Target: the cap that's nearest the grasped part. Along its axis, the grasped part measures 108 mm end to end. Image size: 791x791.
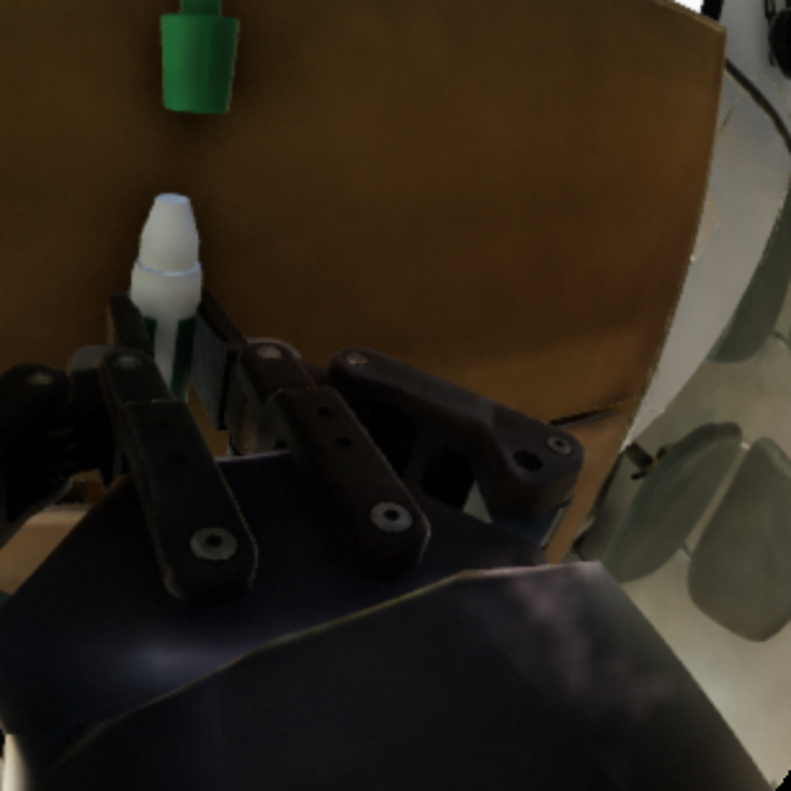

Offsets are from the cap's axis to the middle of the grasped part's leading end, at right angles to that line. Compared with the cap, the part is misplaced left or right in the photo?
Left

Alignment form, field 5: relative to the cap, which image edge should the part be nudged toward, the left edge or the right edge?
Right edge
